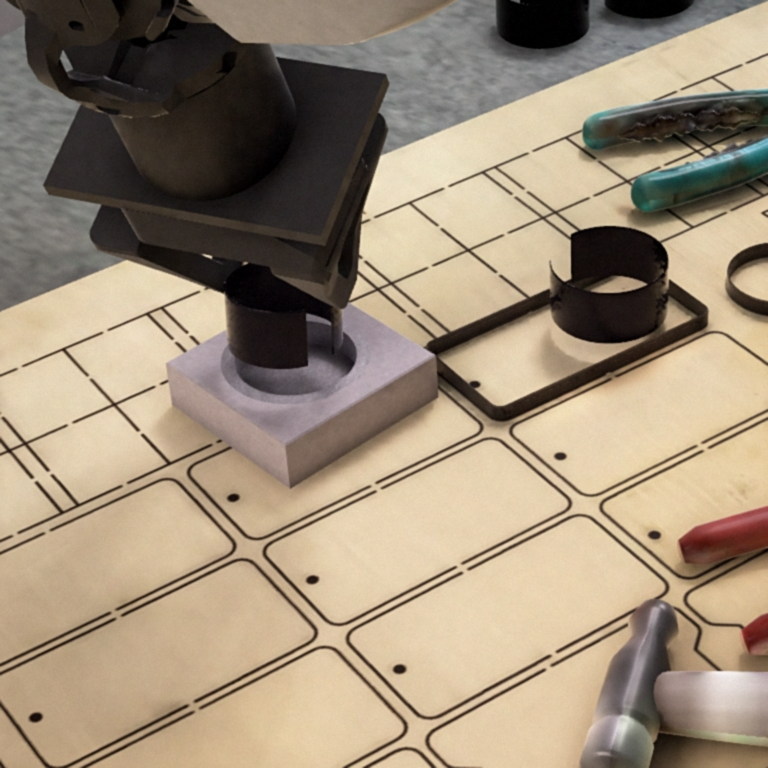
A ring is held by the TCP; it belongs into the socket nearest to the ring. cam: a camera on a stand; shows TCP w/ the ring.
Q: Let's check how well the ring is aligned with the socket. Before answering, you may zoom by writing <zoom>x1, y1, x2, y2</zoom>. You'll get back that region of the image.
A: <zoom>170, 200, 440, 470</zoom>
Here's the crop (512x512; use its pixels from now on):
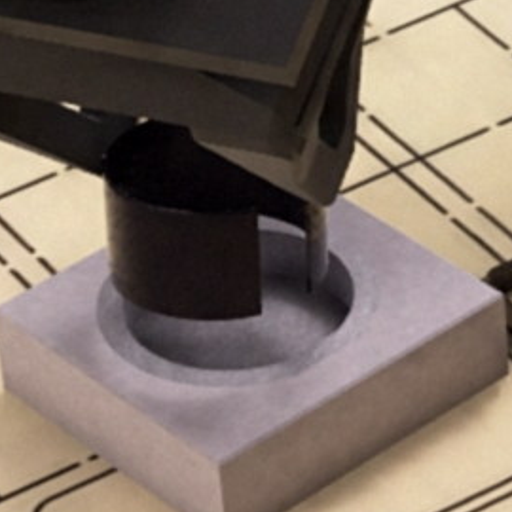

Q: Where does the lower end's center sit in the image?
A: (218, 264)

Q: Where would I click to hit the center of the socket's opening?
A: (238, 298)

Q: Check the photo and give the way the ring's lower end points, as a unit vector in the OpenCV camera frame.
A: [0.01, 0.86, 0.52]

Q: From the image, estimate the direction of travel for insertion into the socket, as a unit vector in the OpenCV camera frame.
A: [0.06, 0.79, 0.61]

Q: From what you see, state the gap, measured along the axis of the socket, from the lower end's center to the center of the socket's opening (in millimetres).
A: 10.0 mm

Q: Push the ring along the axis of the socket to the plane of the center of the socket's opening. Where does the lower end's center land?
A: (222, 304)

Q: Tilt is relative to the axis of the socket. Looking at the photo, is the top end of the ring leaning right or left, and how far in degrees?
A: Right, 3°

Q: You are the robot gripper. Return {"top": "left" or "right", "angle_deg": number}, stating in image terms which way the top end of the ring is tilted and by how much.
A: {"top": "right", "angle_deg": 3}

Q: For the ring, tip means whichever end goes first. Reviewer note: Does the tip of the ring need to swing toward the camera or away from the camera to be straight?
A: The tip needs to swing 6° away from the camera.

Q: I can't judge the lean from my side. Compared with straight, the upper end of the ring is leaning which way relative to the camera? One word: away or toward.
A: away

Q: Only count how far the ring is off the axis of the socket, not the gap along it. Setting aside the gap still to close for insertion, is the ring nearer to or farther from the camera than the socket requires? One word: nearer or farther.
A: nearer
